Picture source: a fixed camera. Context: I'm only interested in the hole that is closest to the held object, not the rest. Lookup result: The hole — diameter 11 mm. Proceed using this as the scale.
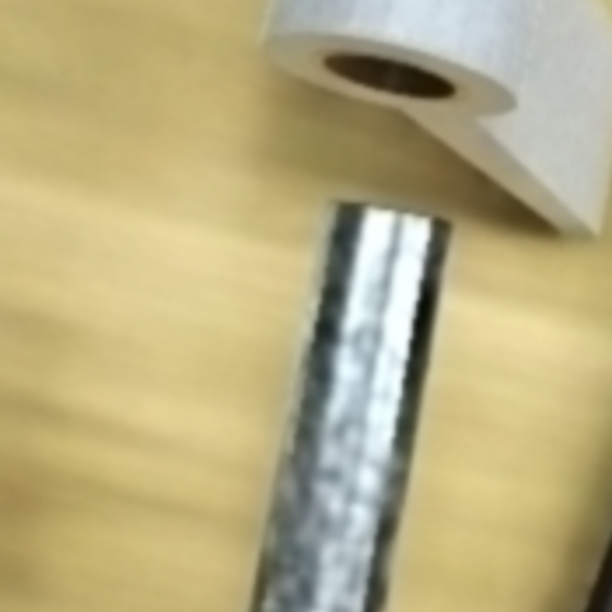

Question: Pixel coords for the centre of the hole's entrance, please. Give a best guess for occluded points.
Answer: [389, 76]
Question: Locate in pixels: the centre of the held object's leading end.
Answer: [390, 211]
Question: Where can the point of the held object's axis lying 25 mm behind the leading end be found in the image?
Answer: [331, 539]
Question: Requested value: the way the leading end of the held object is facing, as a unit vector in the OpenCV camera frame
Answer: [0.17, -0.97, 0.17]
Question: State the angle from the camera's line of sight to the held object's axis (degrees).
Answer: 87 degrees
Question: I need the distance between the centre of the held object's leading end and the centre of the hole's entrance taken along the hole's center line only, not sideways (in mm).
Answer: 10.9 mm
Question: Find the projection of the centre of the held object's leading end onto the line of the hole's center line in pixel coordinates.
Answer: [358, 208]
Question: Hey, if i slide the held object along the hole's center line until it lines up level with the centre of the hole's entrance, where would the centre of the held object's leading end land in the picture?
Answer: [421, 78]
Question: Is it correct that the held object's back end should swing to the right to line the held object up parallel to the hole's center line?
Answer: no
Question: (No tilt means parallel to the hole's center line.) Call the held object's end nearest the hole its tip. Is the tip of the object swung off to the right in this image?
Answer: No.
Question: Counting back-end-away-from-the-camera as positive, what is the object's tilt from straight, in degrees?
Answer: 6 degrees
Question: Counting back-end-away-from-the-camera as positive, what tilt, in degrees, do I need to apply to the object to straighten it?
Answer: -6 degrees
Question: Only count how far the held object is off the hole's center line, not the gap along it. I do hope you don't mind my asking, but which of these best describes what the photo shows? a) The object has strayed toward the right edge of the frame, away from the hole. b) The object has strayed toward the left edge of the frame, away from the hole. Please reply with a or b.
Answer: a
